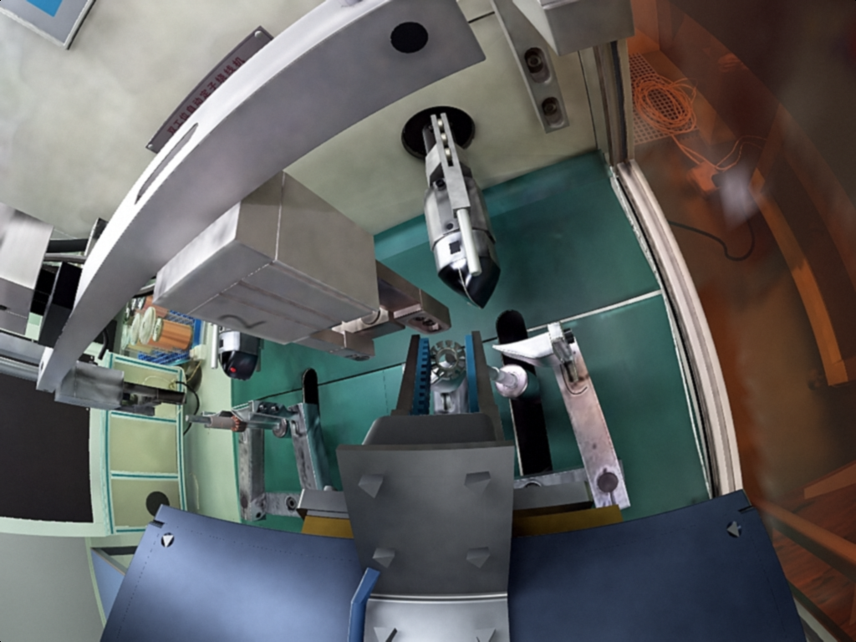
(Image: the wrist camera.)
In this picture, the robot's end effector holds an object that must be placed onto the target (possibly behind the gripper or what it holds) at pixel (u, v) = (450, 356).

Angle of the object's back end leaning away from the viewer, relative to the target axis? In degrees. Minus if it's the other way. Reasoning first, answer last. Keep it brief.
Leading end at (447, 362)
10 mm back along its center line: (447, 359)
If it were straight, that would be at (438, 358)
The difference has a component of 7.0 px toward the viewer
At about 1.96 px/mm, that's 7.0 / 1.96 = 3.6 mm
Its back end leans asin(3.6 / 10) = 21° that way, so its leading end points away from the viewer
Final answer: -21
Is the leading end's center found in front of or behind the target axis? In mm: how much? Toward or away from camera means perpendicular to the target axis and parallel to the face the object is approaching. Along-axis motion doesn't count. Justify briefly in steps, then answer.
Leading end at (447, 362), target at (450, 356)
Gap along the axis ≈ 5.0 mm
Pushed straight on, it lands at (452, 363)
Its miss has a component of 4.1 px toward the viewer
Scale that way ≈ 1.83 px/mm
Offset = 4.1 / 1.83 = 2.2 mm
Final answer: In front, 2.2 mm
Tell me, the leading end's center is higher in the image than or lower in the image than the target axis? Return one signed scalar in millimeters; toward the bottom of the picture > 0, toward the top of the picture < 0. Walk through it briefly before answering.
Leading end at (447, 362), target at (450, 356)
Gap along the axis ≈ 5.0 mm
Pushed straight on, it lands at (452, 363)
Its miss has a component of 6.4 px toward the bottom of the picture
Scale that way ≈ 2.03 px/mm
Offset = 6.4 / 2.03 = 3.2 mm
Final answer: 3.2
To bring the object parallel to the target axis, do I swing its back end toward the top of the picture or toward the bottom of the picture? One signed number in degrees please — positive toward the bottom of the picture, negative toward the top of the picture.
7
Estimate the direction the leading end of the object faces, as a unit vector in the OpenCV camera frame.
[0.08, 0.25, 0.96]
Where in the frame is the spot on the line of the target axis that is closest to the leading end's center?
(446, 354)
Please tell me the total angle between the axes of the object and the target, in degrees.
22°
